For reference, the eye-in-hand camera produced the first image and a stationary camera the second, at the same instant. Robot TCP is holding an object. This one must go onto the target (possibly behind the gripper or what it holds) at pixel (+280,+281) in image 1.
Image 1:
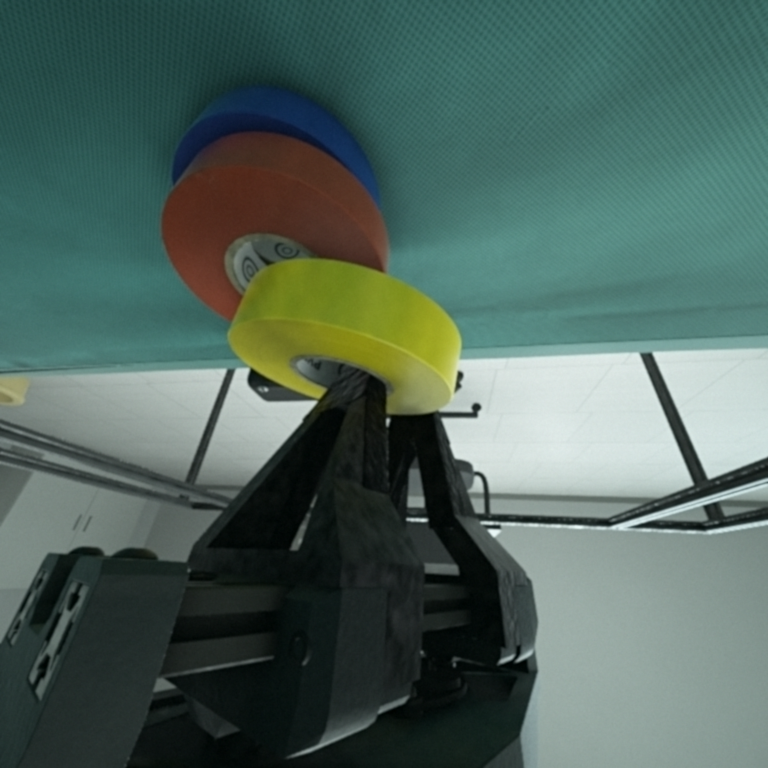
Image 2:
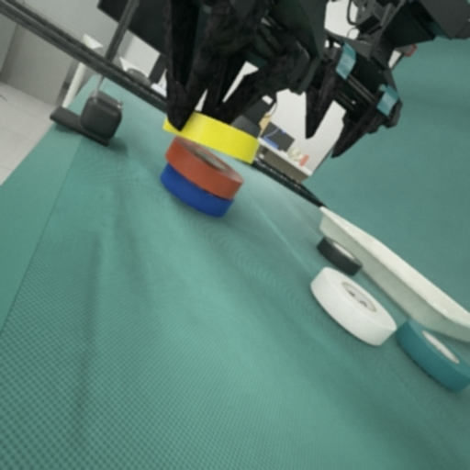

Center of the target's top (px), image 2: (210, 159)
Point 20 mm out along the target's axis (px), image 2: (222, 140)
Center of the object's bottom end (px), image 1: (355, 332)
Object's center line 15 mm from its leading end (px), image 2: (214, 129)
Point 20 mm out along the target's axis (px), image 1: (266, 324)

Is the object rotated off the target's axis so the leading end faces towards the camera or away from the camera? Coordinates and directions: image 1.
Towards

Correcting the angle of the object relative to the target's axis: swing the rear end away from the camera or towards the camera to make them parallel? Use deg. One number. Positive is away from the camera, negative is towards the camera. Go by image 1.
-13
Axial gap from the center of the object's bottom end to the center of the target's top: 11 mm

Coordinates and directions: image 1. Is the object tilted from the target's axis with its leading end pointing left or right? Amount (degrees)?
Right, 5 degrees

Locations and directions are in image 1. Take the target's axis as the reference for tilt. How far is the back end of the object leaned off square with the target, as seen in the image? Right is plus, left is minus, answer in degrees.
-5°

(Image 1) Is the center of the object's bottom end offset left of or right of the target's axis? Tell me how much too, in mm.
Right, 30 mm

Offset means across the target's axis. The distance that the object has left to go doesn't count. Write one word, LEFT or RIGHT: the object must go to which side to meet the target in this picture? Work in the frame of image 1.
LEFT
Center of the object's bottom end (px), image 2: (208, 147)
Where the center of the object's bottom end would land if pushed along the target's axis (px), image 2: (201, 158)

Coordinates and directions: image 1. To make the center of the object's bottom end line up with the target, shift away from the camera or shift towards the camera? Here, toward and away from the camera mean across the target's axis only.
Towards

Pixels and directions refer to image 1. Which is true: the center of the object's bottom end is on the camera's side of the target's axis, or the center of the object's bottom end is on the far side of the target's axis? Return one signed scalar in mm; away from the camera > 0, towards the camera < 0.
3
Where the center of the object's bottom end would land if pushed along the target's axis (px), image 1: (358, 309)
